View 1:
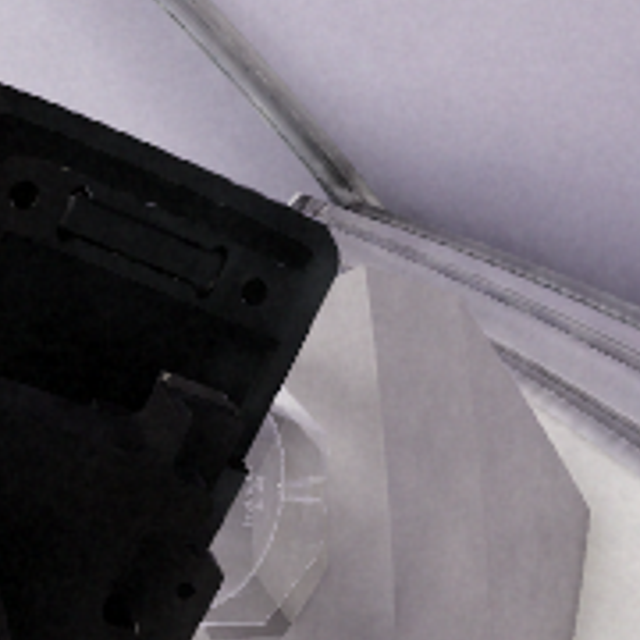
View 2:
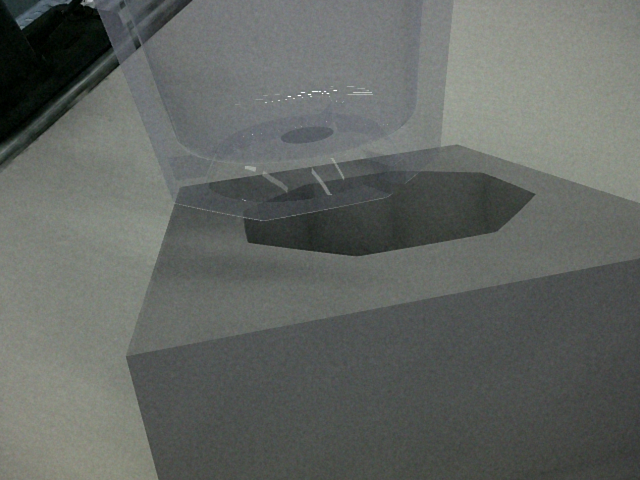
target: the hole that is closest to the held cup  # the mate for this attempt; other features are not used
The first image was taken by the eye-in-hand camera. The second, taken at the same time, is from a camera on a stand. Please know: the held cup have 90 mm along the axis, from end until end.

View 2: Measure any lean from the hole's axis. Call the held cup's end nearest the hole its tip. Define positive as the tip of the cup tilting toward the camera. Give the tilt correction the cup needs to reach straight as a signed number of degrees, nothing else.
9

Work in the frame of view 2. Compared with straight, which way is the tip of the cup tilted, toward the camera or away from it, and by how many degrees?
Away from the camera, 9°

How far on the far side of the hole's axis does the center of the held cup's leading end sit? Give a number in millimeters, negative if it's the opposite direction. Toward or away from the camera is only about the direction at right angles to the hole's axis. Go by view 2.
-5.8

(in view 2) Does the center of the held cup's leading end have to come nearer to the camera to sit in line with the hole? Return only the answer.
no

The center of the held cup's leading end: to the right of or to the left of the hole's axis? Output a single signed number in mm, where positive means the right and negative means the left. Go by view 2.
-18.4

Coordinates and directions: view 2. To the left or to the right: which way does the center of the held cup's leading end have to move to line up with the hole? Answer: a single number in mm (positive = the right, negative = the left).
18.4

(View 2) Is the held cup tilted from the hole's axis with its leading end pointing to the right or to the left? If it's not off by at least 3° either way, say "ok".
ok
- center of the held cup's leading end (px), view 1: (240, 504)
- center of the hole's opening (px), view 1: (237, 520)
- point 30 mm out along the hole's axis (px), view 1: (148, 519)
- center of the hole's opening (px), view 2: (379, 203)
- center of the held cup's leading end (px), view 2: (301, 161)
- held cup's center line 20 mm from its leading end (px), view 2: (290, 79)
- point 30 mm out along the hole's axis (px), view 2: (369, 84)
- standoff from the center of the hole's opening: 14.2 mm
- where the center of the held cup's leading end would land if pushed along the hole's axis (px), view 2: (309, 217)
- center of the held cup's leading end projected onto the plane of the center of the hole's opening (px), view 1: (281, 505)
